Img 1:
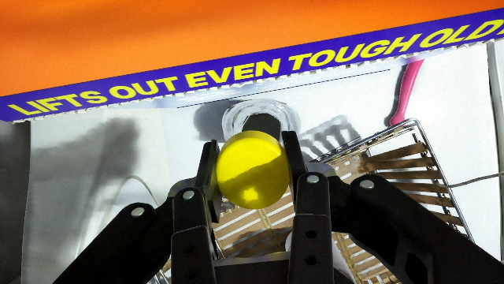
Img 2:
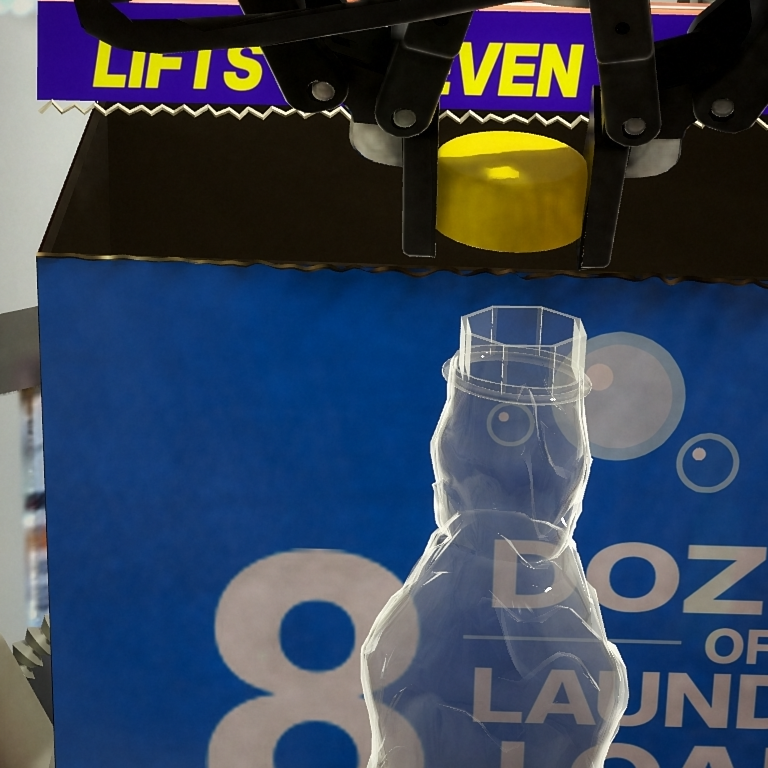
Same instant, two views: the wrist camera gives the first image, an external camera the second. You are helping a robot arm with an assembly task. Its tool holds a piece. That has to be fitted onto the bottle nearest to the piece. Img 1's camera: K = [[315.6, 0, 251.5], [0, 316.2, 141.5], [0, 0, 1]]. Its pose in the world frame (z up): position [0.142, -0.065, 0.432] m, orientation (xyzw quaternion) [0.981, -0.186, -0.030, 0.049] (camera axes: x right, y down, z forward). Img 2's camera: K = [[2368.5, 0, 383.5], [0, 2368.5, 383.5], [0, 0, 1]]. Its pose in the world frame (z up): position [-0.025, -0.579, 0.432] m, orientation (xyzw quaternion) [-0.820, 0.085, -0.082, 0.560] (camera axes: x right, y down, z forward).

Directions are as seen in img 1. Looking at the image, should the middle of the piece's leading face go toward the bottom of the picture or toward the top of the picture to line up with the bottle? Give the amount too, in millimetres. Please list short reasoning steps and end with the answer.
Leading end at [253, 164], bottle at [262, 135]
Gap along the axis ≈ 29.0 mm
Pushed straight on, it lands at [254, 156]
Its miss has a component of 21.0 px toward the bottom of the picture
Scale that way ≈ 1.67 px/mm
Offset = 21.0 / 1.67 = 12.6 mm
=> 12.6 mm up
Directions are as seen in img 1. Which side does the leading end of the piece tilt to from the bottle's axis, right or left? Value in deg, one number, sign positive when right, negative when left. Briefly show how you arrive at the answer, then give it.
Leading end at [253, 164]
10 mm back along its center line: [252, 171]
If it were straight, that would be at [252, 168]
The difference has a component of 0.2 px right
At about 2.1 px/mm, that's 0.2 / 2.1 = 0.1 mm
Its back end leans asin(0.1 / 10) = 1° that way, so its leading end points left
=> -1
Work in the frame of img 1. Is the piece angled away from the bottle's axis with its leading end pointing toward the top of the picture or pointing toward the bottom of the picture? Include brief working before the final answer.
Leading end at [253, 164]
10 mm back along its center line: [252, 171]
If it were straight, that would be at [252, 168]
The difference has a component of 2.6 px toward the bottom of the picture
At about 2.07 px/mm, that's 2.6 / 2.07 = 1.3 mm
Its back end leans asin(1.3 / 10) = 7° that way, so its leading end points toward the top of the picture
=> up
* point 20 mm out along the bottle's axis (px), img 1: [261, 138]
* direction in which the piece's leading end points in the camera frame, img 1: [0.03, -0.23, 0.97]
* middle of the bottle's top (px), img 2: [523, 325]
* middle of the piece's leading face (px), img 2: [507, 221]
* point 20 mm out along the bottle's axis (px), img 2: [528, 244]
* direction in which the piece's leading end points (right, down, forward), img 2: [-0.03, 0.88, 0.48]
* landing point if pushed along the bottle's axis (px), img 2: [500, 342]
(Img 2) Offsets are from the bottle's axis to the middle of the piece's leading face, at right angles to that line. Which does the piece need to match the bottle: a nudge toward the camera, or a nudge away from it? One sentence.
It needs a nudge away from the camera.
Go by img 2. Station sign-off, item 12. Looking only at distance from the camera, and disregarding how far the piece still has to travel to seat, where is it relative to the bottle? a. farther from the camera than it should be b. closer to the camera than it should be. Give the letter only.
b
